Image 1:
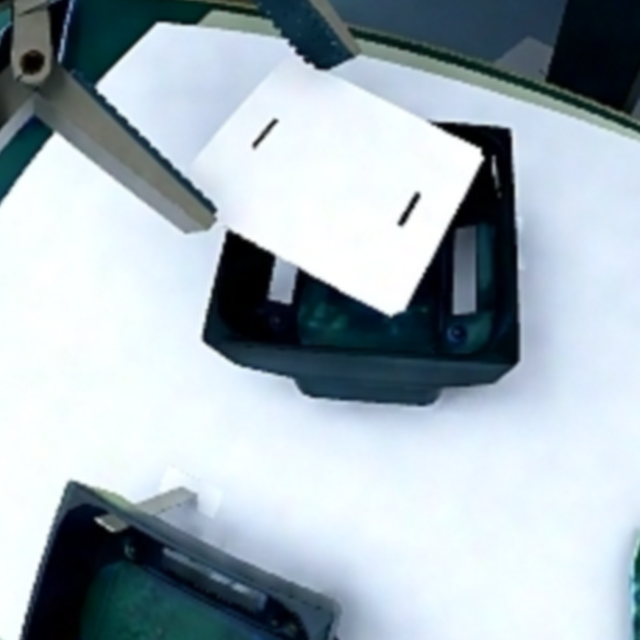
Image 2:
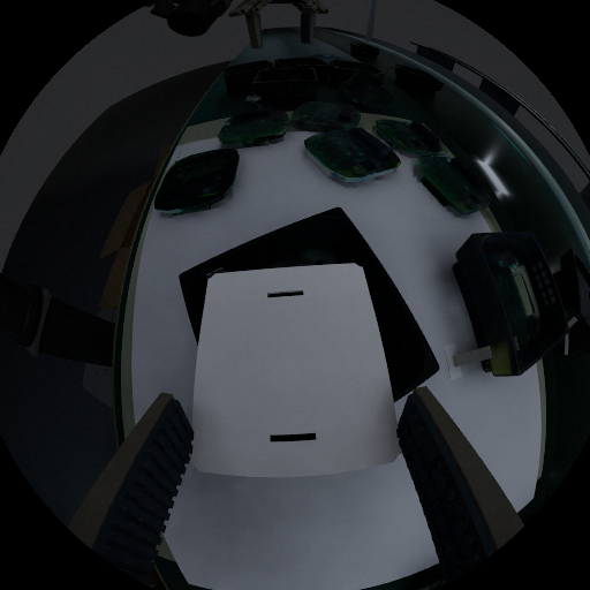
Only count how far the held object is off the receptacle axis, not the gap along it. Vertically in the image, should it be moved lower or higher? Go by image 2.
Higher
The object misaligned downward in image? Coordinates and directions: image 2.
Yes
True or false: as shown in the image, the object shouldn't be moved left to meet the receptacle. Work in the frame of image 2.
True
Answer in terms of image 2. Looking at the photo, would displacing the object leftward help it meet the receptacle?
No
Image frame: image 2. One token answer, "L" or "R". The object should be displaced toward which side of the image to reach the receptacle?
R
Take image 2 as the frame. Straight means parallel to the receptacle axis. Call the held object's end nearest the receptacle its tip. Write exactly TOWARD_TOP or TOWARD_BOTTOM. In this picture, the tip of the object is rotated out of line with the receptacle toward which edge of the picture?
TOWARD_BOTTOM
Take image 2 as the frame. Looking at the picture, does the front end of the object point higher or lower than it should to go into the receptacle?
lower
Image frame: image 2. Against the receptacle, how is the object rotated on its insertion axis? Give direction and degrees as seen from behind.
Clockwise 22°
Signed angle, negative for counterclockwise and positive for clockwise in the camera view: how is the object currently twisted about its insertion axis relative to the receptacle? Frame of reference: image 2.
22°
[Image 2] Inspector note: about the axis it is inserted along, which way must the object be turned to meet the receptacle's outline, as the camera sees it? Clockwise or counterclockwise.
counterclockwise
